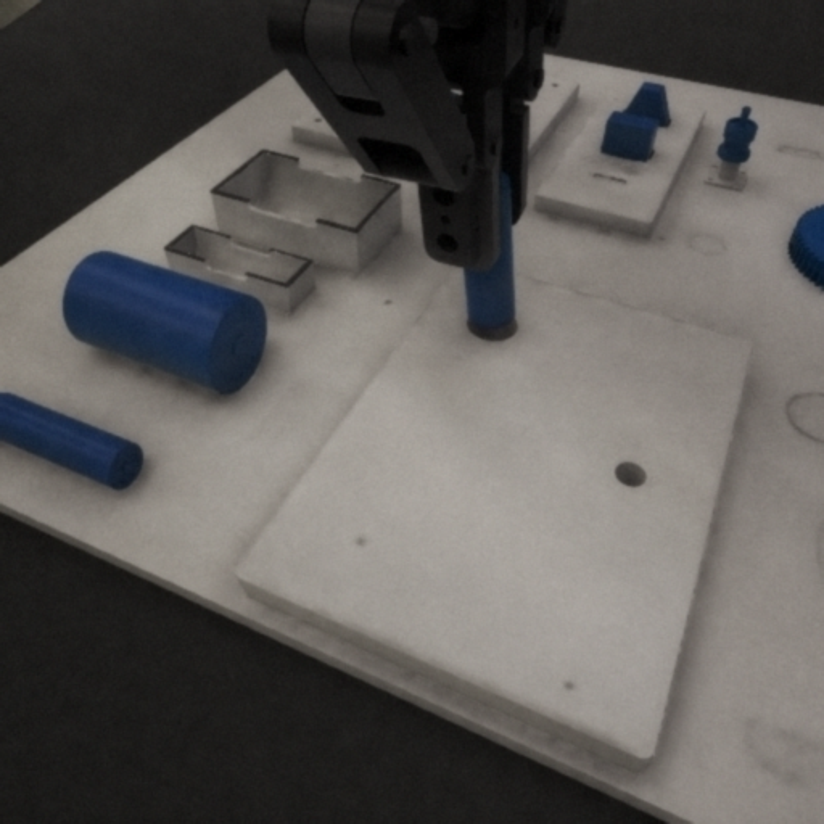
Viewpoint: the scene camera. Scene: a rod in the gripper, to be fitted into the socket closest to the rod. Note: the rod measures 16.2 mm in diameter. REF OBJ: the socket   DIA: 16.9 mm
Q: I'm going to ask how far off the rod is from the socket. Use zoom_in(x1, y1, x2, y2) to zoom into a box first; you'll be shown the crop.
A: zoom_in(430, 220, 600, 390)
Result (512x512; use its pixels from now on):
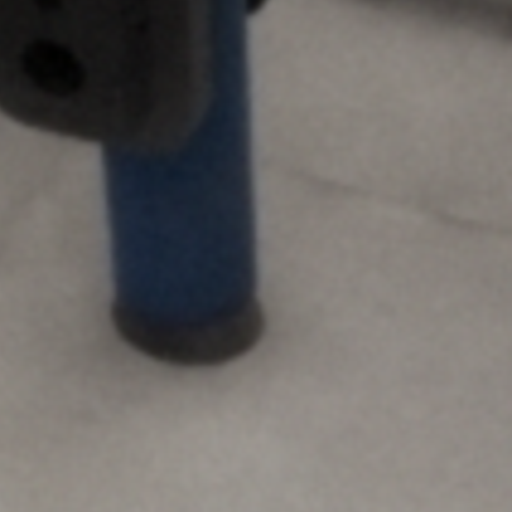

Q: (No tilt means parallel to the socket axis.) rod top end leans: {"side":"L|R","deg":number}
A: {"side":"L","deg":7}

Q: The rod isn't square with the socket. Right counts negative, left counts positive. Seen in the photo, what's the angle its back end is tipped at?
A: 7°
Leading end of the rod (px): [185, 284]
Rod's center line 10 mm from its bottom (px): [181, 216]
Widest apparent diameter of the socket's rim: 152 px
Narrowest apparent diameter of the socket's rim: 96 px
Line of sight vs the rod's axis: 47 degrees
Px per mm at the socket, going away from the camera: 5.7
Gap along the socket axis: 3.9 mm
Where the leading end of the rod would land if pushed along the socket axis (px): [182, 312]
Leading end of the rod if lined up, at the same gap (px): [191, 287]
